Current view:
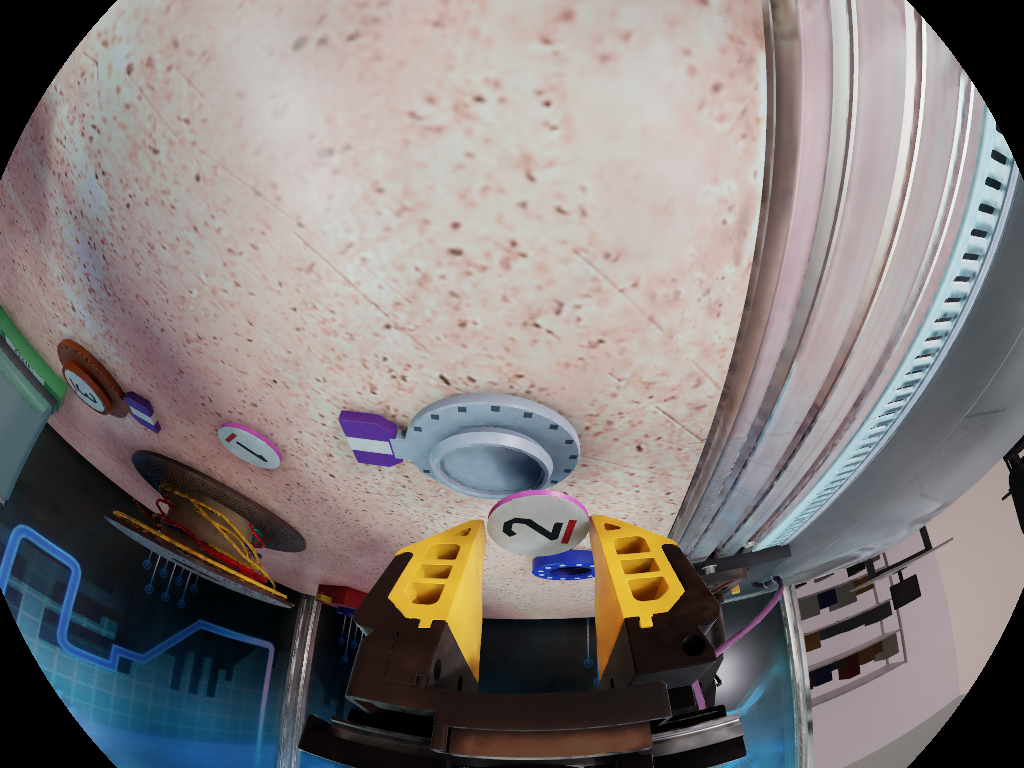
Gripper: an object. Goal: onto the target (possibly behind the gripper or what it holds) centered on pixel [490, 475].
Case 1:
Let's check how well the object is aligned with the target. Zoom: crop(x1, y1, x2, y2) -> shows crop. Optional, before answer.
crop(370, 320, 670, 620)
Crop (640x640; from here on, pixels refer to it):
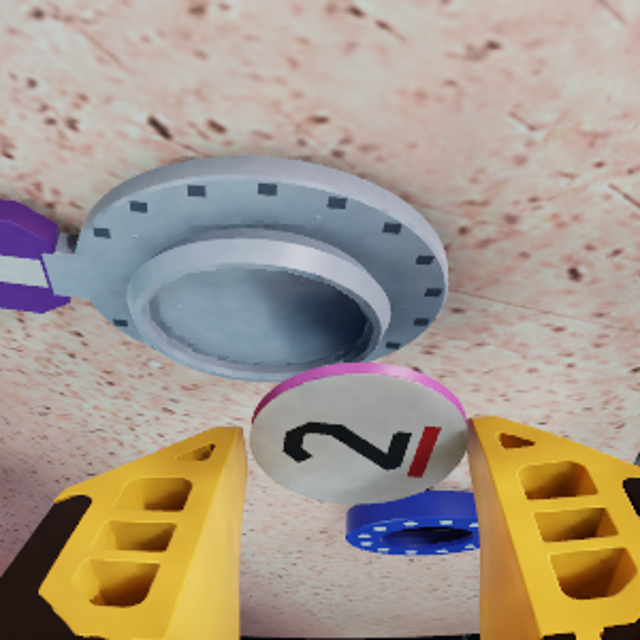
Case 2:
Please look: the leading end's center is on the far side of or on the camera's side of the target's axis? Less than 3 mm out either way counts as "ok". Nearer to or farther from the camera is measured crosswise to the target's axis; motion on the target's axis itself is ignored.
Far side
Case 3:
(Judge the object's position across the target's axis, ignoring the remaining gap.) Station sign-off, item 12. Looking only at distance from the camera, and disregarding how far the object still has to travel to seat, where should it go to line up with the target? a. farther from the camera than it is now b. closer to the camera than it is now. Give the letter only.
b
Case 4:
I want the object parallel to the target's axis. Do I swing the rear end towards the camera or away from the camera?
Away
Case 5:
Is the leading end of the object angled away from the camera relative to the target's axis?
Yes
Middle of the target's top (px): [256, 330]
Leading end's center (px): [359, 432]
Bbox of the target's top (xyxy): [130, 262, 384, 383]
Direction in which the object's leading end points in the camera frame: [0.05, -0.52, 0.85]
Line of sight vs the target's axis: 62°
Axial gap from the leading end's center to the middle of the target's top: 16.5 mm
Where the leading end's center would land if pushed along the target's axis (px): [359, 354]
